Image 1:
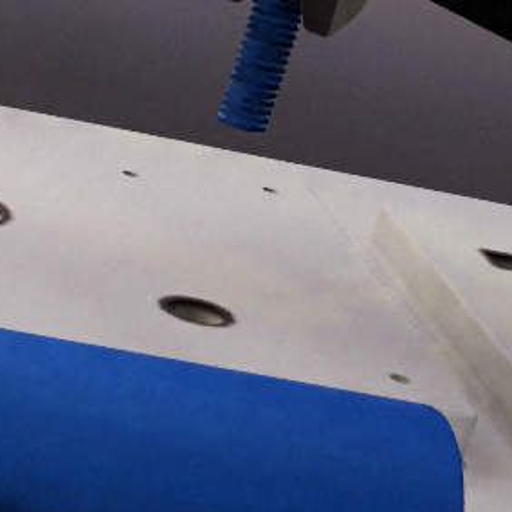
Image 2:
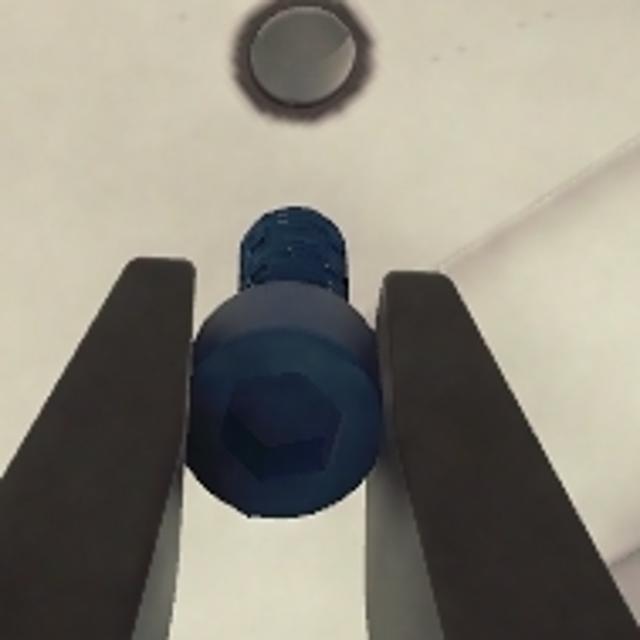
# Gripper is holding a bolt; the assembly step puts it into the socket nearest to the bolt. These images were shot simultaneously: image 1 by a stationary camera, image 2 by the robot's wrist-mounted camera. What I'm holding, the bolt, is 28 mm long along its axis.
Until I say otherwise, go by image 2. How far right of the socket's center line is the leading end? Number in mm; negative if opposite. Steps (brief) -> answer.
Leading end at [293, 254], socket at [302, 58]
Gap along the axis ≈ 30.7 mm
Pushed straight in, it lands at [300, 88]
Its miss has a component of 0.9 px left
Scale that way ≈ 11.54 px/mm
Offset = 0.9 / 11.54 = 0.1 mm
Final answer: -0.1
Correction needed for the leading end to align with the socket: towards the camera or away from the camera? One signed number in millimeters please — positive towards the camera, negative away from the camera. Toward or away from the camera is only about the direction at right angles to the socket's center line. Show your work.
Image 2: leading end at [293, 254], socket at [302, 58]
Image 1: leading end at [239, 126], socket at [196, 311]
Let g be the gap along the axis, d the offset away from image 2's camera, and s the offset to the right in image 2
s ≈ -0.1 mm
In image 2 it looks 14.3 mm out along the axis: 0.38 g + 0.93 d = 14.3
In image 1 it looks 28.2 mm out along the axis: 0.95 g - 0.3 d - 0.13 s = 28.2
Solving: g = 30.6 mm, d = 2.9 mm
Final answer: 2.9
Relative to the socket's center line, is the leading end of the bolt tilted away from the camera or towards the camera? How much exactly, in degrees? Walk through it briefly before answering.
Leading end at [293, 254]
20 mm back along its center line: [286, 369]
If it were straight, that would be at [287, 402]
The difference has a component of 31.9 px towards the camera
At about 13.45 px/mm, that's 31.9 / 13.45 = 2.4 mm
Its tail end leans asin(2.4 / 20) = 7° that way, so its leading end points away from the camera
Final answer: away, 7°
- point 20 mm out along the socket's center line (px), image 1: [230, 191]
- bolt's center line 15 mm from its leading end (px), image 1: [271, 29]
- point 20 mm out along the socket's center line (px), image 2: [298, 156]
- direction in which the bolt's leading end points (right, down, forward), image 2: [-0.07, -0.32, 0.94]
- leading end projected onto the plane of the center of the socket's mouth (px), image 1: [187, 314]
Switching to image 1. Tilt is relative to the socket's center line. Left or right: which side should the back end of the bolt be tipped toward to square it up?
Left
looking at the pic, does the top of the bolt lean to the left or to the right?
right
